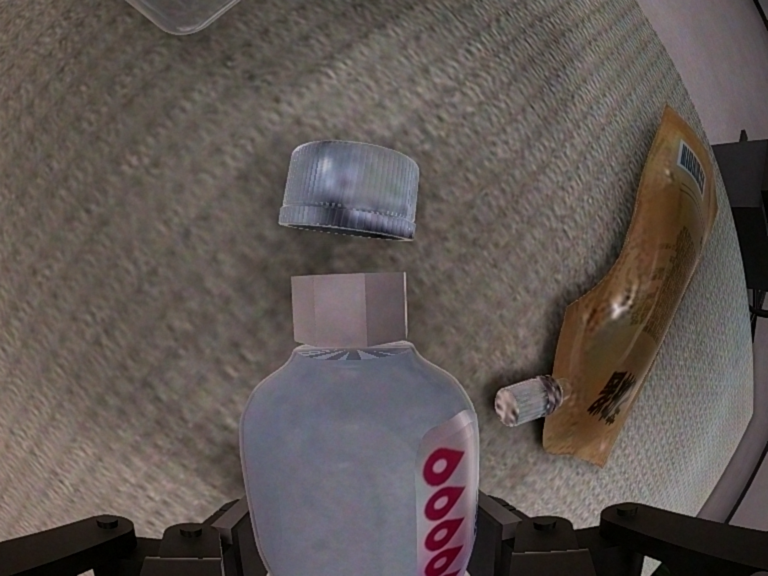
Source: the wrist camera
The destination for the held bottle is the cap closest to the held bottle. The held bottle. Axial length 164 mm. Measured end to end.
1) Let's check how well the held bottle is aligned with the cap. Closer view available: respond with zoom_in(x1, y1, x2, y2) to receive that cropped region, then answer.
zoom_in(130, 116, 590, 576)
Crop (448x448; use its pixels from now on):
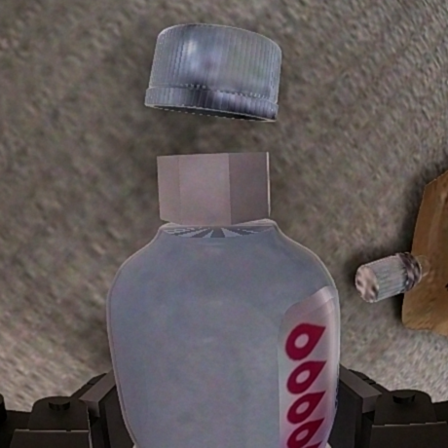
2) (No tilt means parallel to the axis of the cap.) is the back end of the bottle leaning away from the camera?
no
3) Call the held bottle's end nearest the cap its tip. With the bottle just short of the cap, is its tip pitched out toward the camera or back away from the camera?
Back away from the camera
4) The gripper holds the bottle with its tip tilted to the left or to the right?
The tip is tilted to the left.
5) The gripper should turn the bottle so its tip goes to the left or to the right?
So the tip goes to the right.
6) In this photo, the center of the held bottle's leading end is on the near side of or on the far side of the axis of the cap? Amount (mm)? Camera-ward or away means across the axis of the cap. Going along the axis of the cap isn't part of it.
Hard to tell from this view: somewhere between 23.0 mm to the near side and 1.0 mm to the far side. I'd look again from closer, or from another side.
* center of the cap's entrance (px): (210, 112)
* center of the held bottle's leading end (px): (214, 153)
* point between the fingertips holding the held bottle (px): (228, 395)
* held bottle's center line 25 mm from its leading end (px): (218, 263)
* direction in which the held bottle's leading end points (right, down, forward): [-0.03, -1.00, -0.04]
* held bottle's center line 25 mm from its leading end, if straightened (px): (201, 259)
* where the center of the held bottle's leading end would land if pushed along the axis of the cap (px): (219, 113)
